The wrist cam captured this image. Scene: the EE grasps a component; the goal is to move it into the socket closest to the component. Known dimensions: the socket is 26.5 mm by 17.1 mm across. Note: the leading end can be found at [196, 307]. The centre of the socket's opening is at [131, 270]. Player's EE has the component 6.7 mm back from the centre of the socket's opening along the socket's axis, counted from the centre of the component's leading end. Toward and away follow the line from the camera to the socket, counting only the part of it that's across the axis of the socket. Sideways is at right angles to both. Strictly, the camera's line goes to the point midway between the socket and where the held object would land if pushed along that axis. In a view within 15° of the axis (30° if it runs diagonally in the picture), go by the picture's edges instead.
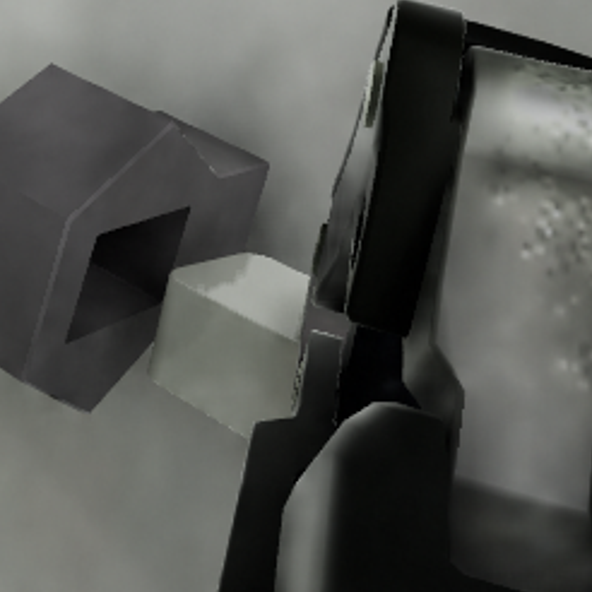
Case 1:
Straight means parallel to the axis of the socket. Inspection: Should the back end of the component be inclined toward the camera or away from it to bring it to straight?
The back end should be inclined 9° away from the camera.
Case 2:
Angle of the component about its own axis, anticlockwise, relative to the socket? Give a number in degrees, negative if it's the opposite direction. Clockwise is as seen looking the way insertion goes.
0
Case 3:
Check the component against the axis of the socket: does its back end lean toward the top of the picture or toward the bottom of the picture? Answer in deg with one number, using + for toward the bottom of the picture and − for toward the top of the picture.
-1
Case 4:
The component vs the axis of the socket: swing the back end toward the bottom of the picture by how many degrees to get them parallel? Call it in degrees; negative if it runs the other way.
1
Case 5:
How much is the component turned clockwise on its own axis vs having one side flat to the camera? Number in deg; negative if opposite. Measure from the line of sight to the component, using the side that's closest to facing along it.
-25
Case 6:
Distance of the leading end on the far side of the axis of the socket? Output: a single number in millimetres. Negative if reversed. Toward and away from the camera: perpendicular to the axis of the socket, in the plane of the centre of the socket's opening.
13
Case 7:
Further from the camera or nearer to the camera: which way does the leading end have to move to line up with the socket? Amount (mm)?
Nearer, 13 mm
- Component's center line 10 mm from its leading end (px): [245, 333]
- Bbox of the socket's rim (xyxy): [64, 205, 191, 345]
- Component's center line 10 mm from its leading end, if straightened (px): [248, 336]
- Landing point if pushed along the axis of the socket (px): [163, 288]
